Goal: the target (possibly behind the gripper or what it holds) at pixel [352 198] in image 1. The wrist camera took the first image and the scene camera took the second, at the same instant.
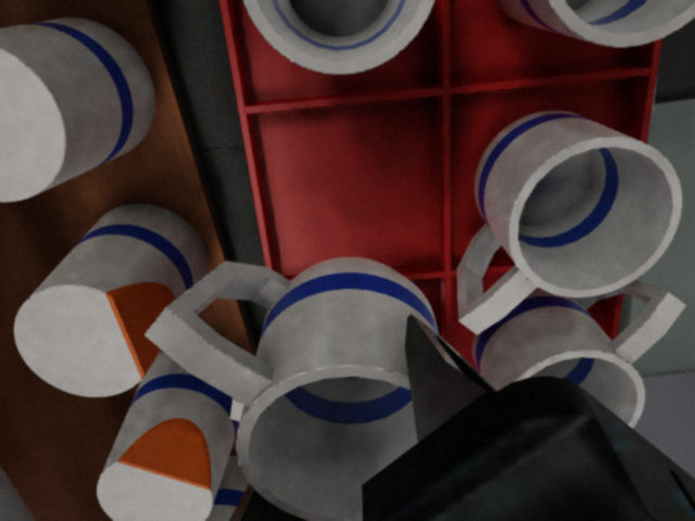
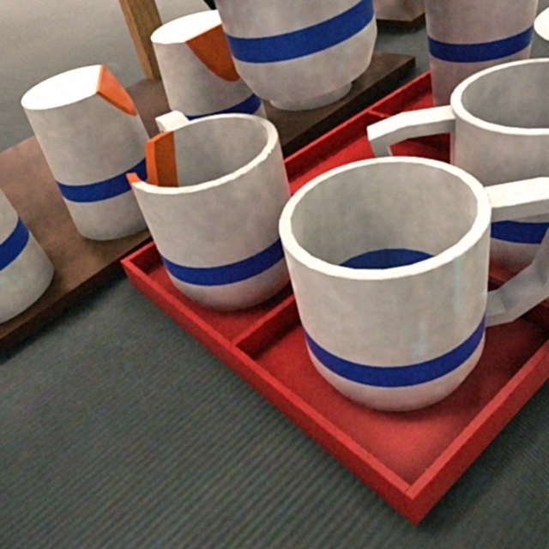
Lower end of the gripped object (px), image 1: (349, 318)
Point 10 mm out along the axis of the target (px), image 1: (353, 206)
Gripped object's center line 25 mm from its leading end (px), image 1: (350, 366)
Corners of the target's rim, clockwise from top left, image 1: (245, 113), (442, 94), (445, 271), (275, 287)
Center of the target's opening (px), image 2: (372, 161)
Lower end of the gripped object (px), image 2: (310, 72)
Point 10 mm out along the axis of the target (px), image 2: (370, 142)
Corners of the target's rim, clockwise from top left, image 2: (262, 176), (366, 112), (491, 144), (380, 228)
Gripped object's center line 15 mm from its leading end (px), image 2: (301, 34)
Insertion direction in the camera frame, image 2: [0.20, 0.75, 0.63]
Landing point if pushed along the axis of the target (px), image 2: (328, 183)
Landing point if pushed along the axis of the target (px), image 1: (347, 254)

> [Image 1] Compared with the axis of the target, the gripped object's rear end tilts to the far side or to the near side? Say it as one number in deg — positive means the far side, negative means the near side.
4

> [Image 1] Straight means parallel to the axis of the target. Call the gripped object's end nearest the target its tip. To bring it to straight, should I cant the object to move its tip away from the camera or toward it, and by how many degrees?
Tip away from the camera, 4°

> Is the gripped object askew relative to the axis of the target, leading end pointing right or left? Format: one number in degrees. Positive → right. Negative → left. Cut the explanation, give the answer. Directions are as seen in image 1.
1

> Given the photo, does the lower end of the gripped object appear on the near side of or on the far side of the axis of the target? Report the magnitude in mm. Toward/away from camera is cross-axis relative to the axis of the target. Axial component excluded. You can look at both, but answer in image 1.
25.3 mm to the far side

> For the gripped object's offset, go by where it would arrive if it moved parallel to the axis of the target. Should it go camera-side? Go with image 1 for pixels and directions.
Yes.
